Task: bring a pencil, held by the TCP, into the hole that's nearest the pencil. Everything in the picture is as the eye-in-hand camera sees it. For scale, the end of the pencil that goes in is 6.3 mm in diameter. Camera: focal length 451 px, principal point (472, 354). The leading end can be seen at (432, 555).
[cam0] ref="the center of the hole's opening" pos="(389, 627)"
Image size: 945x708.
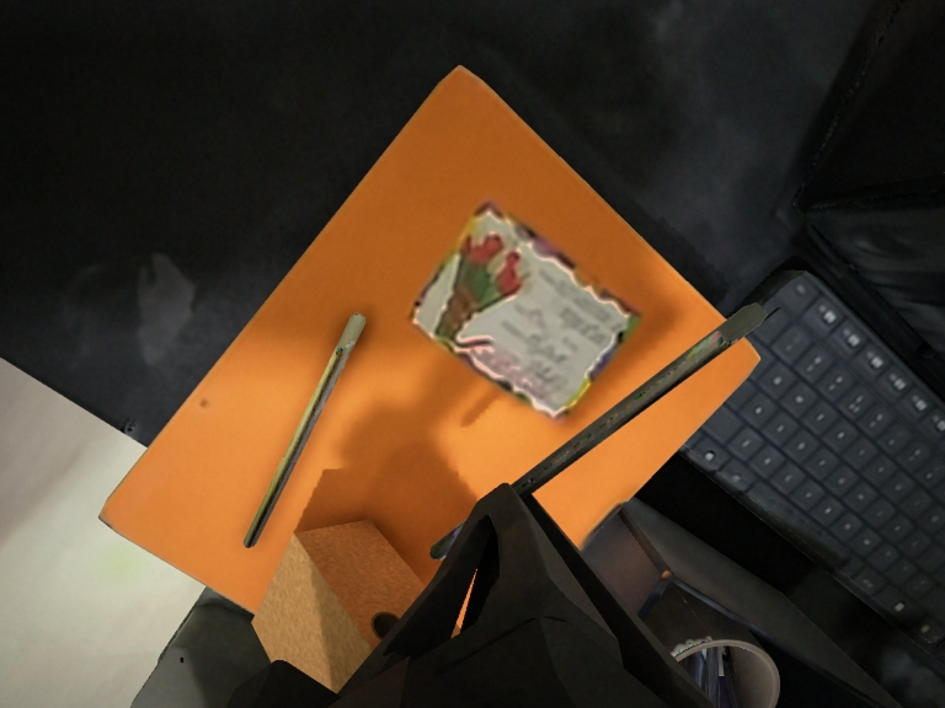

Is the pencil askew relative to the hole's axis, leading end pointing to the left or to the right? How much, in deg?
21 deg left
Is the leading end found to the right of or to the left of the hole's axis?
right
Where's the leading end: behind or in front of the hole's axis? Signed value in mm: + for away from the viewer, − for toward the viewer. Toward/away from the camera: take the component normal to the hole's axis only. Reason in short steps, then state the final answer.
Leading end at (432, 555), hole at (389, 627)
Gap along the axis ≈ 30.5 mm
Pushed straight in, it lands at (397, 621)
Its miss has a component of 9.6 px away from the viewer
Scale that way ≈ 2.04 px/mm
Offset = 9.6 / 2.04 = 4.7 mm
So: 4.7
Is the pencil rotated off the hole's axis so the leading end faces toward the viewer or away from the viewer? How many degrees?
5 deg away
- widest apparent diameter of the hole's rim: 33 px
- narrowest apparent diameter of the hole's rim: 25 px
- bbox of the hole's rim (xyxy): [373, 613, 403, 641]
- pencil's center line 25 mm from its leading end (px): (482, 517)
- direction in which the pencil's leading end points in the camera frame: [-0.72, 0.64, 0.27]
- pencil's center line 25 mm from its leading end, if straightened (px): (463, 497)
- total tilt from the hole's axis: 22 deg
